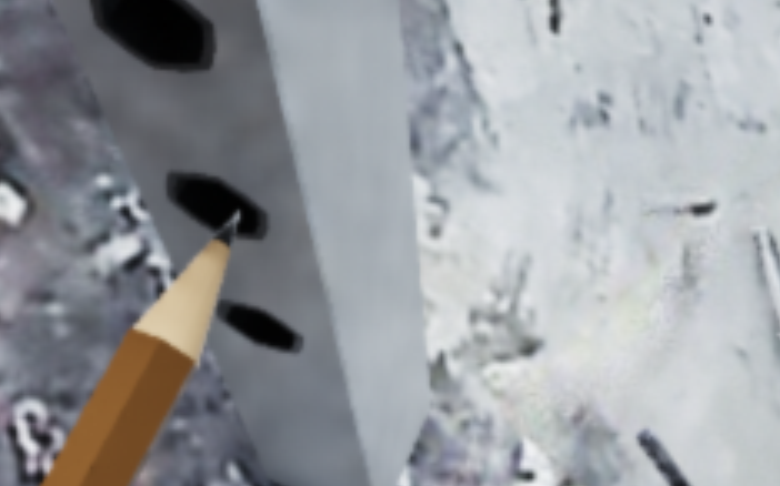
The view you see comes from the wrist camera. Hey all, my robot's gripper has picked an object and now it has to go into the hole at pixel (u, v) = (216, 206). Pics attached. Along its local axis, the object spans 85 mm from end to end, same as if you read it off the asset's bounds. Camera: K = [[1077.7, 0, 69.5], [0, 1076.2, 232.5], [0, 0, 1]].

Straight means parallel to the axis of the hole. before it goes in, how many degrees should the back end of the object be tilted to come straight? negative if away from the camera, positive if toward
+5.6°

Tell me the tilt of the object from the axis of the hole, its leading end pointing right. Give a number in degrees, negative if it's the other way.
1.1

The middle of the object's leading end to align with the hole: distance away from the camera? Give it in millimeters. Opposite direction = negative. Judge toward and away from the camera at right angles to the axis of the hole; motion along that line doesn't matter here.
15

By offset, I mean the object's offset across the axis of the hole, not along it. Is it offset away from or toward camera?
Toward

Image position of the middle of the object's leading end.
(240, 209)

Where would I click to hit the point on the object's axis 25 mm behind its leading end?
(108, 448)

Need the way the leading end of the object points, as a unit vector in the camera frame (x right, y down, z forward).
[0.50, -0.83, 0.25]

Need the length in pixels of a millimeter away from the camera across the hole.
4.0

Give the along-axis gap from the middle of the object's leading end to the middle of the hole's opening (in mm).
6 mm

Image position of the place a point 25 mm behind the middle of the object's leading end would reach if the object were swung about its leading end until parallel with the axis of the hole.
(115, 448)

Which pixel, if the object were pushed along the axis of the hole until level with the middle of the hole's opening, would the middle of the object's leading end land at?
(267, 157)
